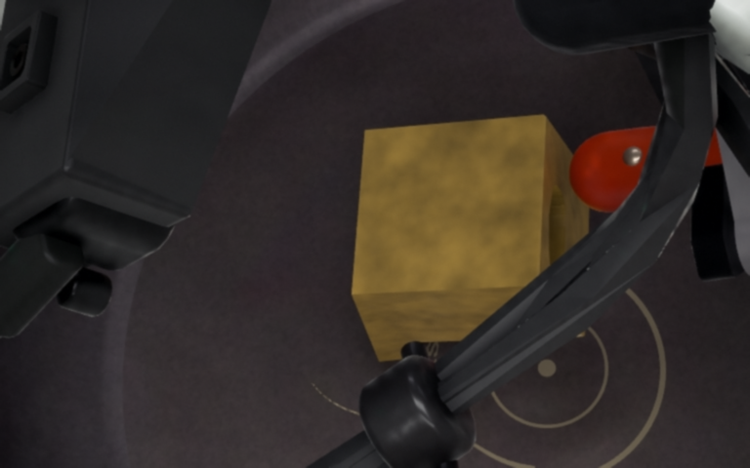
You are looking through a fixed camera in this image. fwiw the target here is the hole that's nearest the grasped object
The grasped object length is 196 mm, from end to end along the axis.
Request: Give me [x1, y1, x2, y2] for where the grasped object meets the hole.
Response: [320, 10, 700, 390]
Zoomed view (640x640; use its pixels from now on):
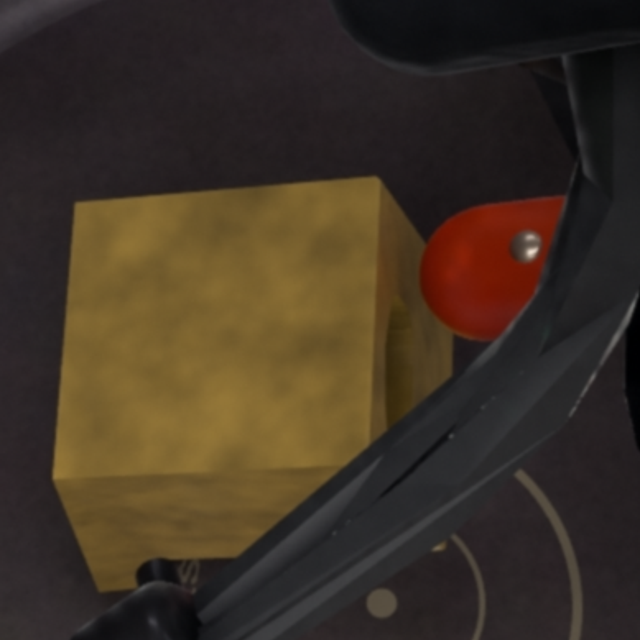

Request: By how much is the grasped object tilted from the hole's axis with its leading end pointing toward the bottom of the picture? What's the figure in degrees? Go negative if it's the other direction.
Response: +3

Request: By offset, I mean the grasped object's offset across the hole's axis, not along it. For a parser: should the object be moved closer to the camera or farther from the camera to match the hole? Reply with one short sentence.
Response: It should be moved closer to the camera.

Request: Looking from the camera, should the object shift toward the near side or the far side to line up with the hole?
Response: Near side

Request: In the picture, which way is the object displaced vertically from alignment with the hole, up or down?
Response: Up

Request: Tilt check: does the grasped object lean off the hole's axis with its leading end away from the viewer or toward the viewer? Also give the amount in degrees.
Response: Away, 4 deg

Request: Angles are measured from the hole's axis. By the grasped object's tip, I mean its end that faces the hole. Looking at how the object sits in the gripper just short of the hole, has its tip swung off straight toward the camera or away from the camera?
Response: Its tip has swung 4° away from the camera.
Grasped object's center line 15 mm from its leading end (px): [524, 267]
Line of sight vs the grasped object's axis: 71 deg
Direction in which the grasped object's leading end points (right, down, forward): [-0.89, 0.10, 0.44]
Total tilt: 5 deg
